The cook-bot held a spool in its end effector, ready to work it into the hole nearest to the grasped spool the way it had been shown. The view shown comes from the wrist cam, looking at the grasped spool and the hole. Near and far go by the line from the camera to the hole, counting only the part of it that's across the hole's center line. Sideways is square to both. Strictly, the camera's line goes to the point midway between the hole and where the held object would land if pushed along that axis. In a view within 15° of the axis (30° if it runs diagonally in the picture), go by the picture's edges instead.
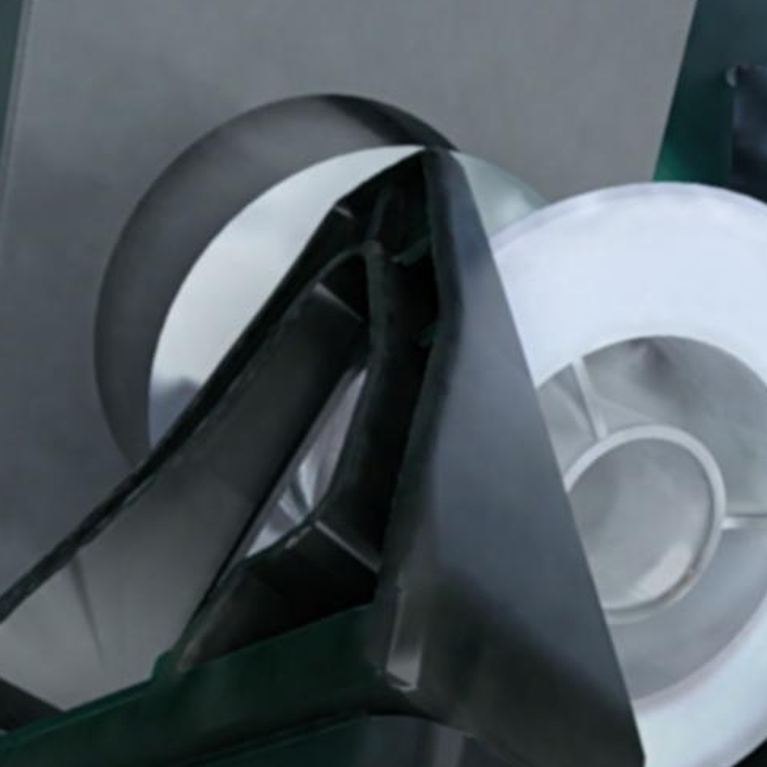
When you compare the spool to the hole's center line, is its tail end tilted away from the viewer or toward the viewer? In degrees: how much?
7° toward

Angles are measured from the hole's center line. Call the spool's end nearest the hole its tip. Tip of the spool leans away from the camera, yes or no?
Yes

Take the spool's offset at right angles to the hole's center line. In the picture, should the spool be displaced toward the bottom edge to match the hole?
No

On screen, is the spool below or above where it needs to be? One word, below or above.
below

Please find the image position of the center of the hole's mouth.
(317, 327)

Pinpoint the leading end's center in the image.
(392, 395)

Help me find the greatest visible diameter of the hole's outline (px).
462

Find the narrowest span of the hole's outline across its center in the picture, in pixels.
397

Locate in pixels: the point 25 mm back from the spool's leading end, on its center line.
(483, 448)

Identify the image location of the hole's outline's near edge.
(124, 223)

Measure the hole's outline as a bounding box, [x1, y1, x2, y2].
[94, 95, 509, 541]

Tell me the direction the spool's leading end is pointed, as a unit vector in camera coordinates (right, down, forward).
[-0.40, -0.26, 0.88]

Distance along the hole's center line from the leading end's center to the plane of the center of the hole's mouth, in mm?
23.8 mm

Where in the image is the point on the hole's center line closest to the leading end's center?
(404, 371)

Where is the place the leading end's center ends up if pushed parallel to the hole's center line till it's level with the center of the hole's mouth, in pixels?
(306, 349)
